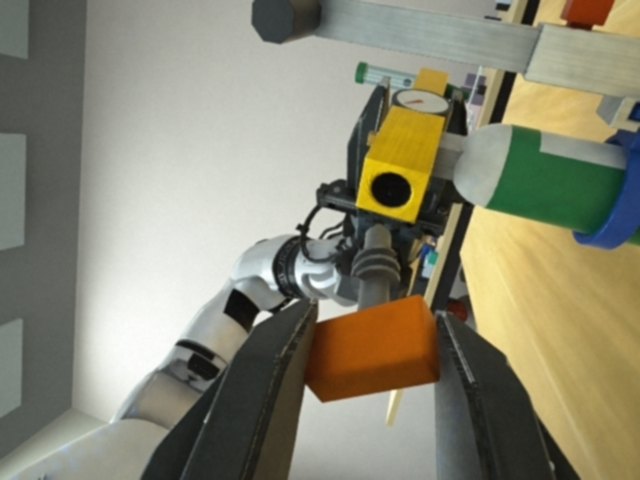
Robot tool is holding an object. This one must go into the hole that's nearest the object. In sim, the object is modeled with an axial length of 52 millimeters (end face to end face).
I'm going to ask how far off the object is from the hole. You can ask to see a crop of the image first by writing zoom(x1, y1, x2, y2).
zoom(290, 110, 490, 310)
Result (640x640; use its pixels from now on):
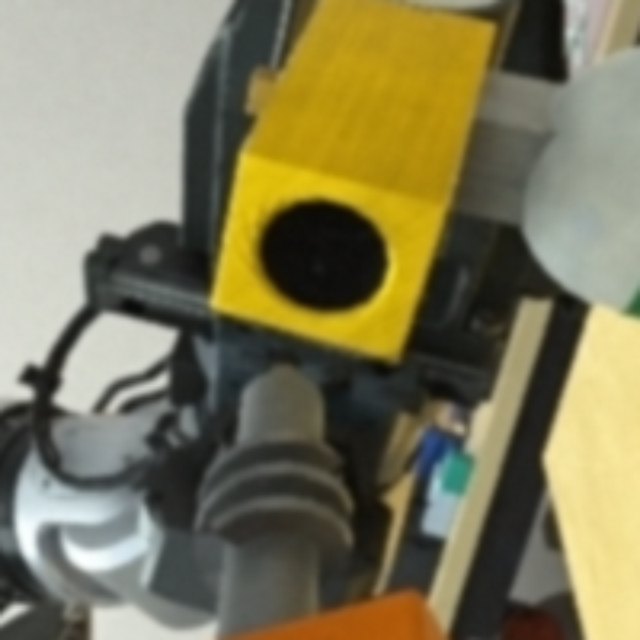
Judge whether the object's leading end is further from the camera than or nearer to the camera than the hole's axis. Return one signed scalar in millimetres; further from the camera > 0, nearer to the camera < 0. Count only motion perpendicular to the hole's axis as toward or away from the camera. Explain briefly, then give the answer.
Leading end at x=284, y=375, hole at x=321, y=260
Gap along the axis ≈ 15.6 mm
Pushed straight in, it lands at x=317, y=280
Its miss has a component of 20.9 px further from the camera
Scale that way ≈ 8.42 px/mm
Offset = 20.9 / 8.42 = 2.5 mm
So: 2.5
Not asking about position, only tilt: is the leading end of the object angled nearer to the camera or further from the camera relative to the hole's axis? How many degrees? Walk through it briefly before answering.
Leading end at x=284, y=375
30 mm back along its center line: x=267, y=609
If it were straight, that would be at x=199, y=619
The difference has a component of 27.0 px nearer to the camera
At about 8.78 px/mm, that's 27.0 / 8.78 = 3.1 mm
Its tail end leans asin(3.1 / 30) = 6° that way, so its leading end points further from the camera
So: Further, 6 degrees
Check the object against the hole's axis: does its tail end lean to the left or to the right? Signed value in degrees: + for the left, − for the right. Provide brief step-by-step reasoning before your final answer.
Leading end at x=284, y=375
30 mm back along its center line: x=267, y=609
If it were straight, that would be at x=199, y=619
The difference has a component of 60.4 px to the right
At about 13.76 px/mm, that's 60.4 / 13.76 = 4.4 mm
Its tail end leans asin(4.4 / 30) = 8° that way, so its leading end points to the left
So: -8
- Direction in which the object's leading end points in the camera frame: [0.16, -0.59, 0.79]
